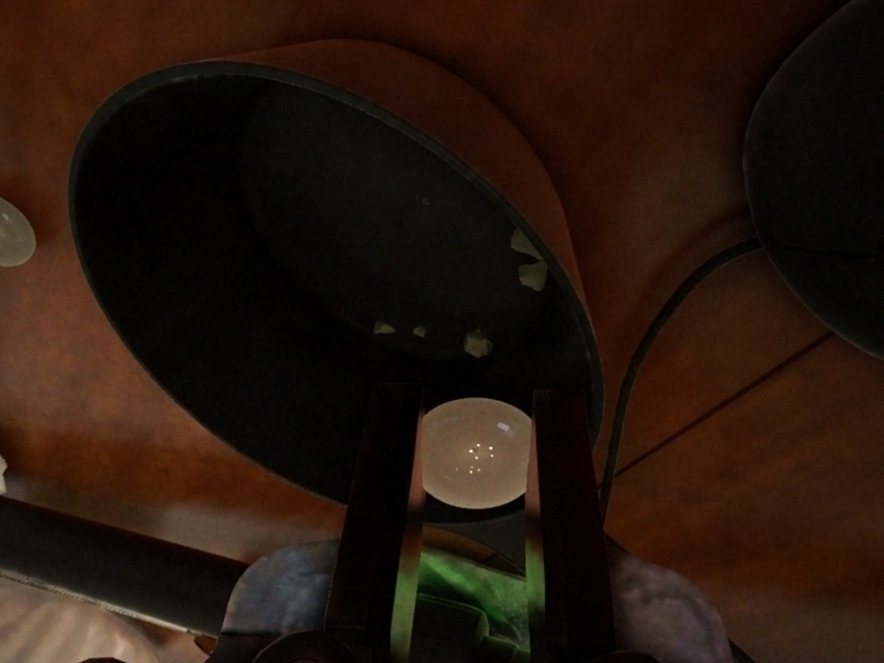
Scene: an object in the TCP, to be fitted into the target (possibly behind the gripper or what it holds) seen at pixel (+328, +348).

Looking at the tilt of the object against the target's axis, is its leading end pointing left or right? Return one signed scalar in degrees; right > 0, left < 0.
-11
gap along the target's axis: 6 mm

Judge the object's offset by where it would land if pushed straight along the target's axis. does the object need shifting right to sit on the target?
no

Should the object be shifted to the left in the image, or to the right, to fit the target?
It should be shifted to the left.
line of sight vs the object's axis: 47 degrees
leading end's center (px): (476, 433)

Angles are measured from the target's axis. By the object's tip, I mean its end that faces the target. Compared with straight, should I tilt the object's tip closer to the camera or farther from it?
Closer to the camera.

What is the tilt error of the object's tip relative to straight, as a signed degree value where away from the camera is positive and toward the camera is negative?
+5°
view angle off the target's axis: 48 degrees
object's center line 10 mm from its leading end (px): (474, 485)
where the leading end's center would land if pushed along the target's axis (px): (484, 404)
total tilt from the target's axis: 12 degrees
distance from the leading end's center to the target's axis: 26 mm
